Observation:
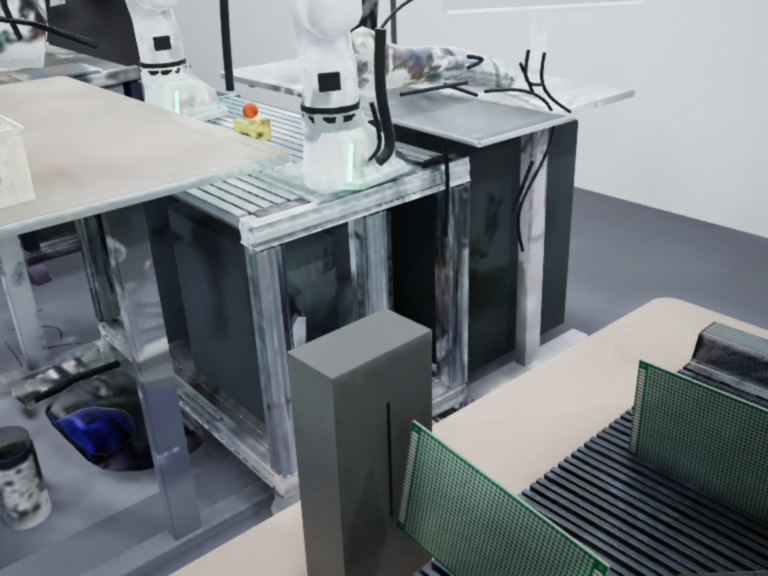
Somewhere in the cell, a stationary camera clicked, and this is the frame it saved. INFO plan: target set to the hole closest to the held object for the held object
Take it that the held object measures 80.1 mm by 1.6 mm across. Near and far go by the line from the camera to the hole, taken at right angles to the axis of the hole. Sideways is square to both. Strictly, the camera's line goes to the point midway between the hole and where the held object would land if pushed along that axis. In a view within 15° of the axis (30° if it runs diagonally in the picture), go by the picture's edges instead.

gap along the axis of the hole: 11 mm
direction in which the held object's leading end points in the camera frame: [-0.69, -0.44, 0.57]
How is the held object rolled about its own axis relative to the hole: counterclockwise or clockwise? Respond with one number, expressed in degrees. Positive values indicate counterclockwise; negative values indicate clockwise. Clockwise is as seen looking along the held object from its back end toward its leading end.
-1
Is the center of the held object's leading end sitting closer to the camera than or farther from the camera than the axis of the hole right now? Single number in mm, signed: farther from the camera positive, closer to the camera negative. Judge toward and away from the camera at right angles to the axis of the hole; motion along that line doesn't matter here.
2
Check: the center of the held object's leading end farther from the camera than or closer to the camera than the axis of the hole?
farther
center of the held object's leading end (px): [404, 475]
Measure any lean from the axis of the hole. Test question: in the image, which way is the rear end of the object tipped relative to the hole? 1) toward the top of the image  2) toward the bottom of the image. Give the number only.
2
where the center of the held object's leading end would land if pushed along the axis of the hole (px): [390, 465]
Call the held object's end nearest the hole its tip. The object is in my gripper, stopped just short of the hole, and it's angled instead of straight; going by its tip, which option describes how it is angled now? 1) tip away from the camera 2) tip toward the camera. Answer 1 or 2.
2
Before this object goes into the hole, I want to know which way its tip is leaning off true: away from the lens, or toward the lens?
Toward the lens
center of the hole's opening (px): [390, 463]
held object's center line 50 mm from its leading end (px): [473, 530]
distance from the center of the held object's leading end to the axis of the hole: 2 mm
